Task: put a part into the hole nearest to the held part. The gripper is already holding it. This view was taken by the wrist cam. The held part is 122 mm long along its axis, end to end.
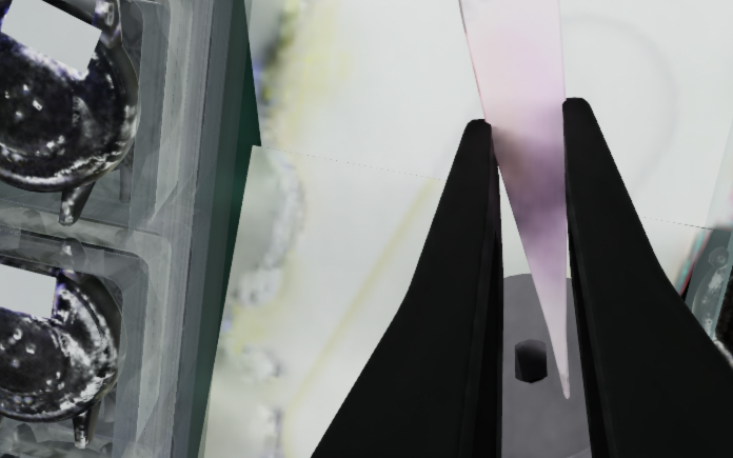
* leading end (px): (566,384)
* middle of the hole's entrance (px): (530,360)
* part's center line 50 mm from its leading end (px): (541,217)
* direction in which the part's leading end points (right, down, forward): [0.15, 0.73, 0.67]
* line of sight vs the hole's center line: 27.9 degrees
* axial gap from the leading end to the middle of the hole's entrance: 9.6 mm
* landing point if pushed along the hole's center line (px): (570,406)
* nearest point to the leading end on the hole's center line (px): (525,338)
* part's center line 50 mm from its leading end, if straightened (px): (541,234)
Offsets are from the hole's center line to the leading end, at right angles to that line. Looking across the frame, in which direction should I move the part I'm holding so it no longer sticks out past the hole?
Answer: To the left.
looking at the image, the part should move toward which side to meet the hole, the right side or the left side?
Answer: the left side
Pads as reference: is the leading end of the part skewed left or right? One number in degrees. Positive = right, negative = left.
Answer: 3.1
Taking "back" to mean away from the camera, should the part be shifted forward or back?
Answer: back
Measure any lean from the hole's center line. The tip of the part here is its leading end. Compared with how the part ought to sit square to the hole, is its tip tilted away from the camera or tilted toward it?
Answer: Toward it
